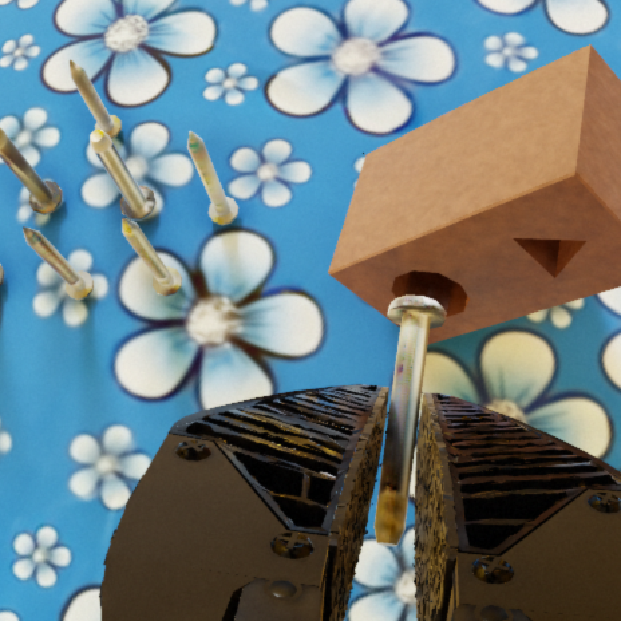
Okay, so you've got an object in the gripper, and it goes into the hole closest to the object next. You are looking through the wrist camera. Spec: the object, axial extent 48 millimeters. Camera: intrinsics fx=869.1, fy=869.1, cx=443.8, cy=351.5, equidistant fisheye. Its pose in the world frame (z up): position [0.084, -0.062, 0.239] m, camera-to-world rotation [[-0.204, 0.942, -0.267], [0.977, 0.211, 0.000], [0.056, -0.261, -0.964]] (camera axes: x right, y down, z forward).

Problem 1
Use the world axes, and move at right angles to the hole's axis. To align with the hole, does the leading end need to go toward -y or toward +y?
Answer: +y

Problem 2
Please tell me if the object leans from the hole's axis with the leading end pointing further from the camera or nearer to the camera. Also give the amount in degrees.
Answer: nearer, 8°

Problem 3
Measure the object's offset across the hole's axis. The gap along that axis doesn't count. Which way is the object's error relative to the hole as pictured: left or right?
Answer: Left

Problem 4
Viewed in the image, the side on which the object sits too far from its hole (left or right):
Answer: Left

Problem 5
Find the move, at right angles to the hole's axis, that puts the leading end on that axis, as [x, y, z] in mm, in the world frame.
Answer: [1.7, 1.7, -6.5]

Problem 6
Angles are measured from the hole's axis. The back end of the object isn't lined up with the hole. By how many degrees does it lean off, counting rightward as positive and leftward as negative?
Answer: +6°

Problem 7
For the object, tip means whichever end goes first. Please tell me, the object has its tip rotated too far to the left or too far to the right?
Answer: Too far to the left.

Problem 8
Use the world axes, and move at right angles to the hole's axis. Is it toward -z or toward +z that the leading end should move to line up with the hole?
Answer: -z

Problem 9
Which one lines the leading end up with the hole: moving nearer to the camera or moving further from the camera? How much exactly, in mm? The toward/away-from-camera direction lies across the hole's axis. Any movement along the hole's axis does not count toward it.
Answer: further, 6.7 mm

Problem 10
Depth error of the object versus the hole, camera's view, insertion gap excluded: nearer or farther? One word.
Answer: nearer

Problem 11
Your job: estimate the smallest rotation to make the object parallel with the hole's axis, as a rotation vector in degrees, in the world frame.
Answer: [1, -8, -5]
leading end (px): [418, 302]
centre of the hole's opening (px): [430, 294]
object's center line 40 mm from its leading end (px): [392, 501]
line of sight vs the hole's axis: 57°
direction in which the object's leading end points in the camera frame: [0.11, -0.92, 0.37]
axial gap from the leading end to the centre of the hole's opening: 6.7 mm
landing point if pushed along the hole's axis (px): [425, 274]
